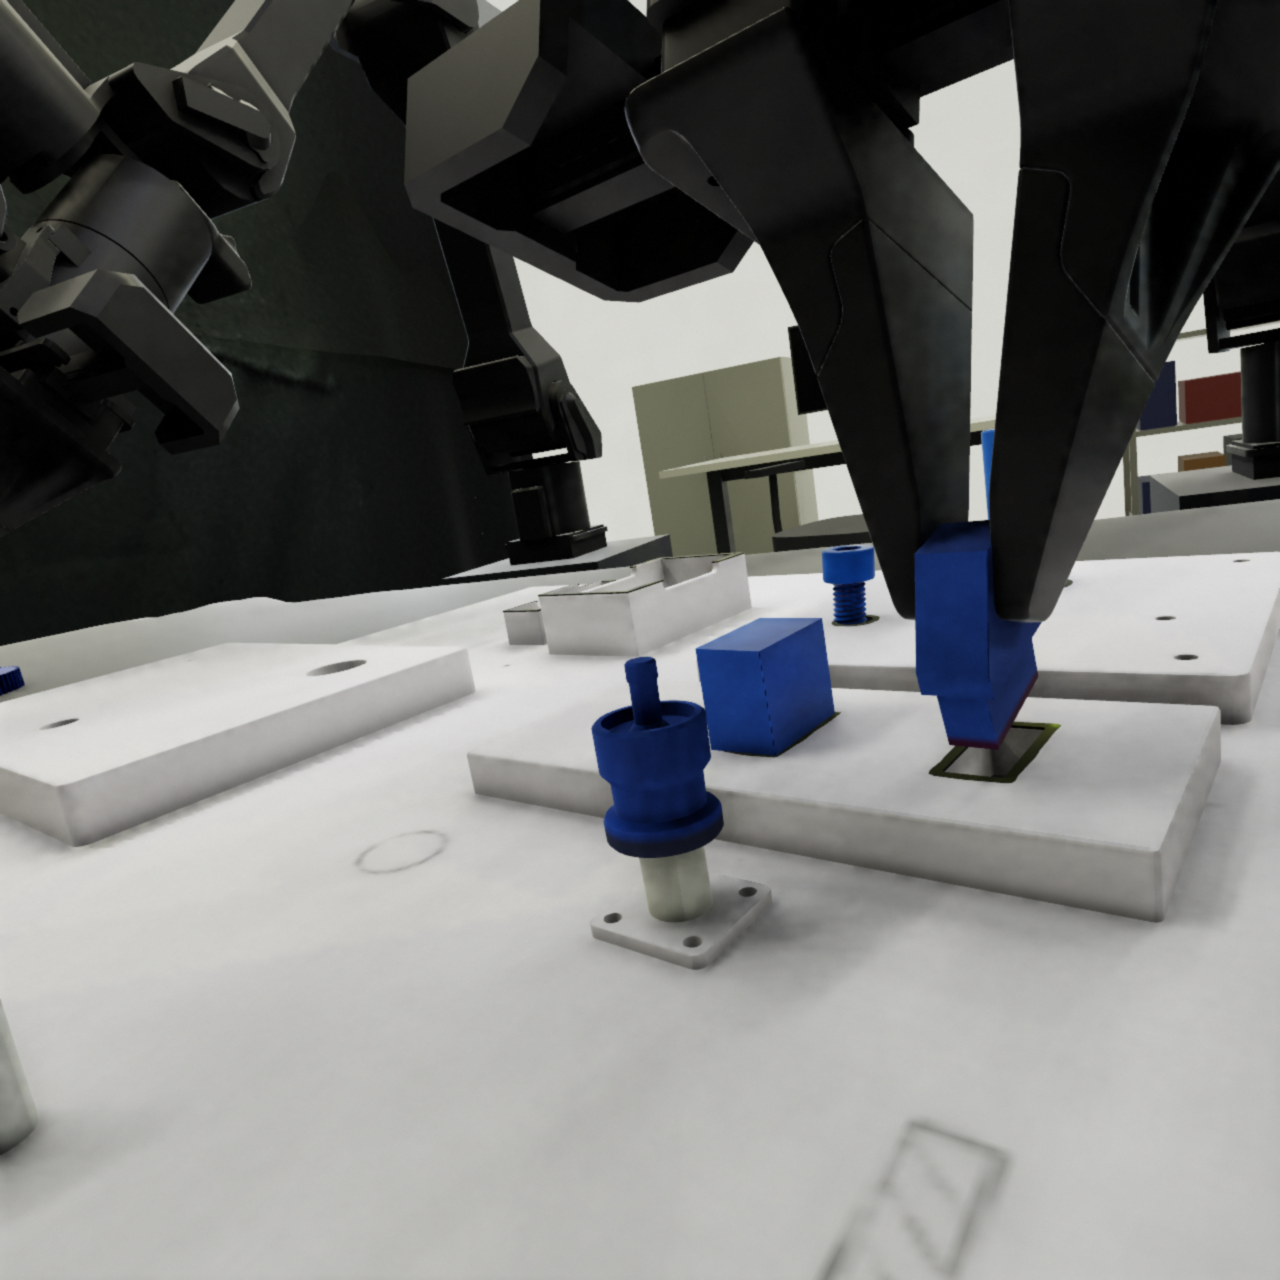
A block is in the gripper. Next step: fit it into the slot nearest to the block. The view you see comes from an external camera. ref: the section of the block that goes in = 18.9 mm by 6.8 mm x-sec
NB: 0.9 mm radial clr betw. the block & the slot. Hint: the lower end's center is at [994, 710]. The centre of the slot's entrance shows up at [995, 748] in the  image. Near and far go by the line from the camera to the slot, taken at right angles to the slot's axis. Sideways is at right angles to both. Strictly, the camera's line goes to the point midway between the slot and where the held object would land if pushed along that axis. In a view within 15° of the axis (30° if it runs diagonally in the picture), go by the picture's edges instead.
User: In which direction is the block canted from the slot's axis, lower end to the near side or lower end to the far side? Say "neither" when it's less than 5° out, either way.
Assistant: Far side

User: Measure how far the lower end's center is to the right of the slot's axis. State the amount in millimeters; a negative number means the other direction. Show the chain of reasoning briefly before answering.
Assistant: Lower end at [994, 710], slot at [995, 748]
Gap along the axis ≈ 7.4 mm
Pushed straight in, it lands at [998, 760]
Its miss has a component of 2.2 px right
Scale that way ≈ 7.54 px/mm
Offset = 2.2 / 7.54 = 0.3 mm
Final answer: 0.3

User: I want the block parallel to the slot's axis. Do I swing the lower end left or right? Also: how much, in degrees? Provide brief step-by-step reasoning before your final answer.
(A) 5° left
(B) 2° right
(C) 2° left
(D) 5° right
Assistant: Lower end at [994, 710]
20 mm back along its center line: [969, 581]
If it were straight, that would be at [983, 568]
The difference has a component of 14.1 px left
At about 8.12 px/mm, that's 14.1 / 8.12 = 1.7 mm
Its rear end leans asin(1.7 / 20) = 5° that way, so its lower end points right
Final answer: A

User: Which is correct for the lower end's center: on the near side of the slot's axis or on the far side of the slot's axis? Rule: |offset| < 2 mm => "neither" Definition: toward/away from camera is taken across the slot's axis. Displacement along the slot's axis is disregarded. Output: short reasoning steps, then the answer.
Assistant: Lower end at [994, 710], slot at [995, 748]
Gap along the axis ≈ 7.4 mm
Pushed straight in, it lands at [998, 760]
Its miss has a component of 11.4 px to the near side
Scale that way ≈ 2.55 px/mm
Offset = 11.4 / 2.55 = 4.5 mm
Final answer: Near side

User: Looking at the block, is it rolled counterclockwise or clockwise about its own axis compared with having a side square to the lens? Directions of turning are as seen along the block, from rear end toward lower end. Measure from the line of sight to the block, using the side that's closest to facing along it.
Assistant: Clockwise

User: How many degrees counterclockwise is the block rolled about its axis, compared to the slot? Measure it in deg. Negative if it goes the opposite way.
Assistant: -1

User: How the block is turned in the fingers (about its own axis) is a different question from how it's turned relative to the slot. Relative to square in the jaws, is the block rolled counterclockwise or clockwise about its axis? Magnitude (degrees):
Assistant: Clockwise, 1°
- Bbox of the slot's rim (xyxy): [940, 723, 1046, 778]
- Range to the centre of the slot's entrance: 13.7 cm
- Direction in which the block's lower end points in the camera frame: [0.32, 0.87, 0.38]
